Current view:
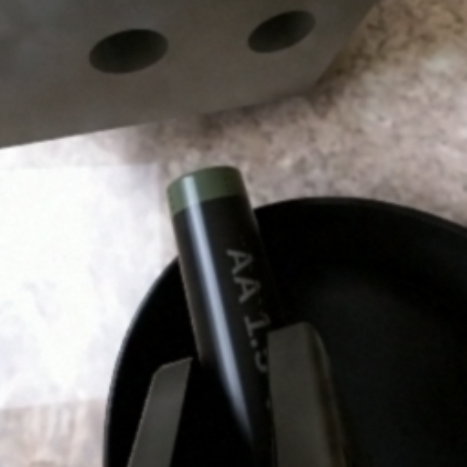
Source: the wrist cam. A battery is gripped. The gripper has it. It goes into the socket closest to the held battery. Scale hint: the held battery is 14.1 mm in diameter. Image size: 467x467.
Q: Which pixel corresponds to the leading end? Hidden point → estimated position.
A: (201, 174)

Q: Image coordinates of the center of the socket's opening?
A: (129, 52)

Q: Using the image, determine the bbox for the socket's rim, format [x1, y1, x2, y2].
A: [88, 28, 168, 73]

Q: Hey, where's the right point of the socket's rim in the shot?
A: (168, 42)

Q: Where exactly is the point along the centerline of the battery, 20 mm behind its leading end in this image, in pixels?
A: (231, 292)

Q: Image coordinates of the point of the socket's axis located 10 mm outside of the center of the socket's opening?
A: (140, 98)

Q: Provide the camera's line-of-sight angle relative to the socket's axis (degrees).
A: 58

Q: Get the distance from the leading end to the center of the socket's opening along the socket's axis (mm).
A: 24.8

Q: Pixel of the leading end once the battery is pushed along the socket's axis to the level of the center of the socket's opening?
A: (169, 60)

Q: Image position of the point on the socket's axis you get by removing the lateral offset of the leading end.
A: (158, 175)

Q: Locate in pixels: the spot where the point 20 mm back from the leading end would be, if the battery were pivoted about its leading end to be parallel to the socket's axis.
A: (234, 292)

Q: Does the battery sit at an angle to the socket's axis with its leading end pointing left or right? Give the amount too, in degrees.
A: 1 degree right

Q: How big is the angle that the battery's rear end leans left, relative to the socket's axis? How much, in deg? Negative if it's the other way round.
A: 1

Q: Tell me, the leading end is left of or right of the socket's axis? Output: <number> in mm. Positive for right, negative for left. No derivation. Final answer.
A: 7.2

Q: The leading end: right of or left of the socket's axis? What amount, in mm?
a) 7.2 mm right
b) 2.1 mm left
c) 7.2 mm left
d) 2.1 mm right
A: a

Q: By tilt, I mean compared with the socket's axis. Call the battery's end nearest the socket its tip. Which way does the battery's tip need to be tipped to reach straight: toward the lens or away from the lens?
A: Toward the lens, by 2°.

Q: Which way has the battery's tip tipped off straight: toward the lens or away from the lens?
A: Away from the lens, by 2°.

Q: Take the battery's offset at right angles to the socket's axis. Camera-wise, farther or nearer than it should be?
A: Farther

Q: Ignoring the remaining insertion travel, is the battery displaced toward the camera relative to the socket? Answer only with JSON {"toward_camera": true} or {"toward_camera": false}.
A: {"toward_camera": false}
